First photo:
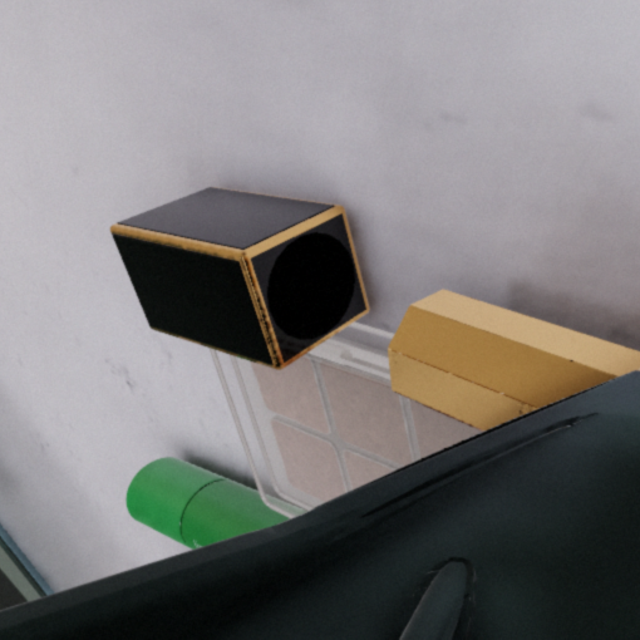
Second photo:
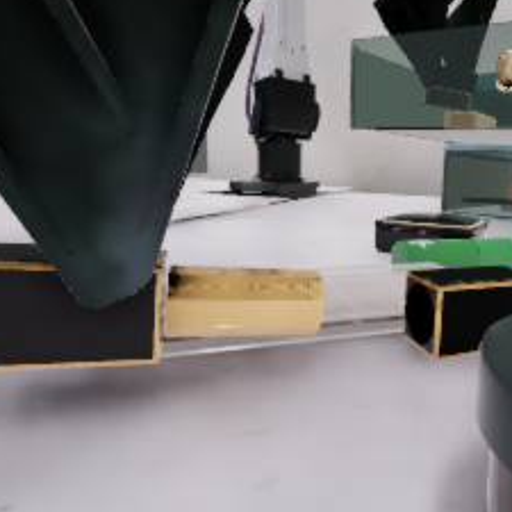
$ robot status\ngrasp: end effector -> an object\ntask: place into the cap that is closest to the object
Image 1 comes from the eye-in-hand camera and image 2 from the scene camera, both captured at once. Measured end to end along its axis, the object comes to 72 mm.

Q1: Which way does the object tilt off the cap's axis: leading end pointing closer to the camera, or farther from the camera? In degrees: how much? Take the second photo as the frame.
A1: 1° closer
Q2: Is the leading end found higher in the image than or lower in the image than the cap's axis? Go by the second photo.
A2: higher
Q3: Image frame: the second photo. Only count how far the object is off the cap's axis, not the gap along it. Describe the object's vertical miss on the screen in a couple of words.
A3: Too far up
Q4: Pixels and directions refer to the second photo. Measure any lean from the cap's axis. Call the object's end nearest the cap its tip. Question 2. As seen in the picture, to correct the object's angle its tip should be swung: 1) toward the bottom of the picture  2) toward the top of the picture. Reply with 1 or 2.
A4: 2
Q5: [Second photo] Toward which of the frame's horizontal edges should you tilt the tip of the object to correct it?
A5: Toward the top edge
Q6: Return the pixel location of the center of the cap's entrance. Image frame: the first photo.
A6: (313, 286)
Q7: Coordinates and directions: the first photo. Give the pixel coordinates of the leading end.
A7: (431, 346)
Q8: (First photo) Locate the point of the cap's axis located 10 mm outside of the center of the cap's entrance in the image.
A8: (355, 295)
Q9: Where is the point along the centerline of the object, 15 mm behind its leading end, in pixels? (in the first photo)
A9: (511, 376)
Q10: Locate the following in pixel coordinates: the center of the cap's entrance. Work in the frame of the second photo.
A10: (419, 313)
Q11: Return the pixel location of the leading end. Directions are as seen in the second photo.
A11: (316, 301)
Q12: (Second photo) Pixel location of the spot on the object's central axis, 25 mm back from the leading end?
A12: (215, 301)
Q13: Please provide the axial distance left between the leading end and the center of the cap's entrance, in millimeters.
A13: 31.1
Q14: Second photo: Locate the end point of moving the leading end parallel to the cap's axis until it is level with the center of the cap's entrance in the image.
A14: (418, 293)
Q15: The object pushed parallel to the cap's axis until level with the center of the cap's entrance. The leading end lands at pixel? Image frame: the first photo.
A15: (288, 309)
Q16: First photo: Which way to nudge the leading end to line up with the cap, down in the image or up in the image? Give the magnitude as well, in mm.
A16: 4.9 mm up
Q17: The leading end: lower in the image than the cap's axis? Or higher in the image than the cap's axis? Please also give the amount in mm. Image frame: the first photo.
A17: 4.9 mm lower
